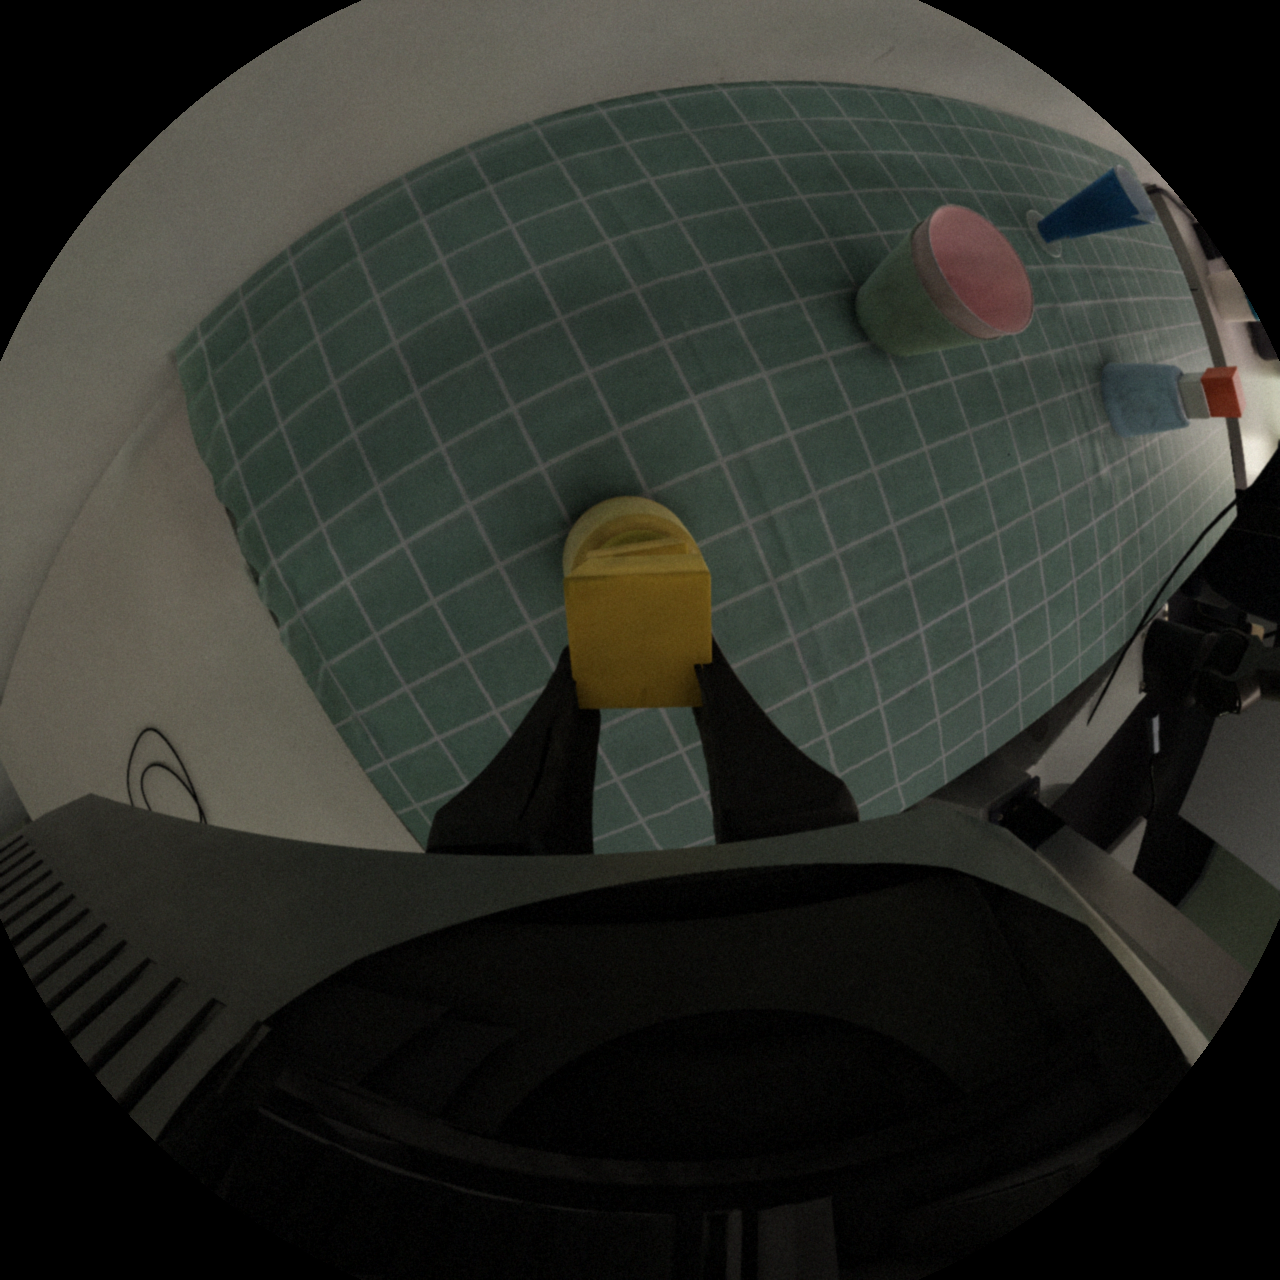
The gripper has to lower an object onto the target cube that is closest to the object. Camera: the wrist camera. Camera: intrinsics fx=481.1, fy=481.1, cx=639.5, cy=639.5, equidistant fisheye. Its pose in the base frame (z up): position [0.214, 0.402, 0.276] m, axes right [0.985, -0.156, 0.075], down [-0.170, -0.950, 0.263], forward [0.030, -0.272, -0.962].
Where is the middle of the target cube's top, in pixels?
[643, 600]
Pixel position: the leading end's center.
[646, 610]
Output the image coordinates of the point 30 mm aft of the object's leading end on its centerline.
[640, 638]
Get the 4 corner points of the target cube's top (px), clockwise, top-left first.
[583, 559], [687, 541], [701, 640], [601, 658]
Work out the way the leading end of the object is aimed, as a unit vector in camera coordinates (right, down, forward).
[0.07, -0.30, 0.95]
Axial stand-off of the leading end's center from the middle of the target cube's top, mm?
Hard to tell when looking along the axis: probably 11 to 28 mm. A look from the side would settle it.
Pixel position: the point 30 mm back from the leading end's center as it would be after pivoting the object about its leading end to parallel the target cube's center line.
[657, 634]
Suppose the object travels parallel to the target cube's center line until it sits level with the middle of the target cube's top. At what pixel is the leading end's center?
[643, 602]
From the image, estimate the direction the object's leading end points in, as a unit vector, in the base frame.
[0.14, 0.01, -0.99]
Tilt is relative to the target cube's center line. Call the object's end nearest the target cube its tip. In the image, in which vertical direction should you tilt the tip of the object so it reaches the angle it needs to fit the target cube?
Down
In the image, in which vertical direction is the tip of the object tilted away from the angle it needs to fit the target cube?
Up
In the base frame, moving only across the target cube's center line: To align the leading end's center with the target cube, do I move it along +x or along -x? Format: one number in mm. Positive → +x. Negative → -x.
0
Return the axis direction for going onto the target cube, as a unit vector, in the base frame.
[0.00, 0.00, -1.00]
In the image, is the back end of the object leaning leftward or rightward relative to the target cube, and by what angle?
Leftward, 8°
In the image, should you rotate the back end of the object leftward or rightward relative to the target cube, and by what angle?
Rightward, 8°
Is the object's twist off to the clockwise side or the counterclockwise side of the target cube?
clockwise
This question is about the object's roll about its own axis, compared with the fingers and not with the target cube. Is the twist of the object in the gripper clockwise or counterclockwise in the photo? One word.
clockwise
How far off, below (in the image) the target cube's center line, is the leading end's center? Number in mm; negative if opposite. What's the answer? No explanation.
1
